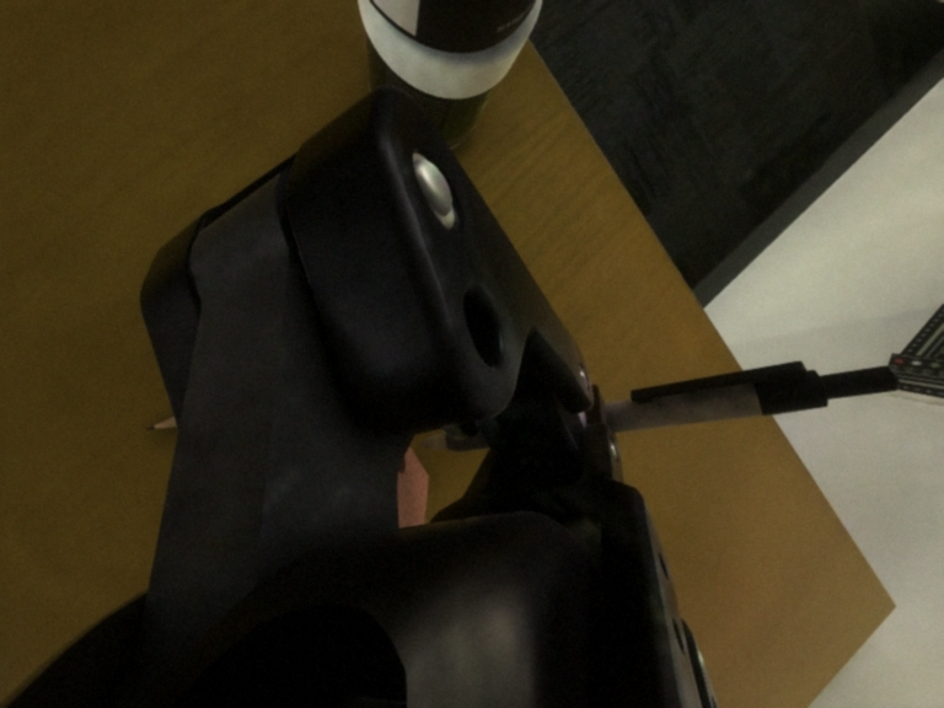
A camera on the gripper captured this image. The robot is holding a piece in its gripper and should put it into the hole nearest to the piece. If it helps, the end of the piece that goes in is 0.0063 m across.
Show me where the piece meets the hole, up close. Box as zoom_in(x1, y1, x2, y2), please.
zoom_in(360, 390, 490, 520)
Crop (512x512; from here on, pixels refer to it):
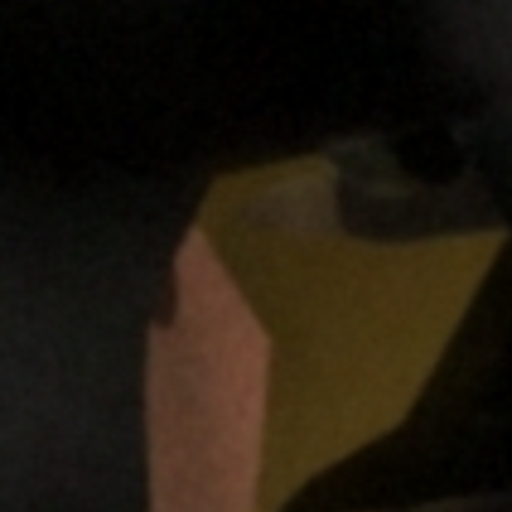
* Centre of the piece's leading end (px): (230, 215)
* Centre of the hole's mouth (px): (161, 284)
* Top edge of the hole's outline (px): (156, 240)
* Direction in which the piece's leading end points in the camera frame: [-0.80, 0.24, 0.55]
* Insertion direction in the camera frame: [-0.97, 0.20, 0.16]
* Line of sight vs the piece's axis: 46 degrees
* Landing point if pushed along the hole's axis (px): (155, 228)
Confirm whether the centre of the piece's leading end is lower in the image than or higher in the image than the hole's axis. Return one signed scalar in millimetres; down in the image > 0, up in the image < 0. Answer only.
-6
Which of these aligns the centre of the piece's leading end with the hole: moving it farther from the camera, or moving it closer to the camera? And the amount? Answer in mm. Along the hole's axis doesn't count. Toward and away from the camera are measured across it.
0 mm
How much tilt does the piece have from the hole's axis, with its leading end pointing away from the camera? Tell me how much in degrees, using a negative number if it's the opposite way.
24
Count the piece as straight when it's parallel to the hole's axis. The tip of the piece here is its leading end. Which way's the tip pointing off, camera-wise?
Away from the camera.
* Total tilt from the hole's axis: 24 degrees
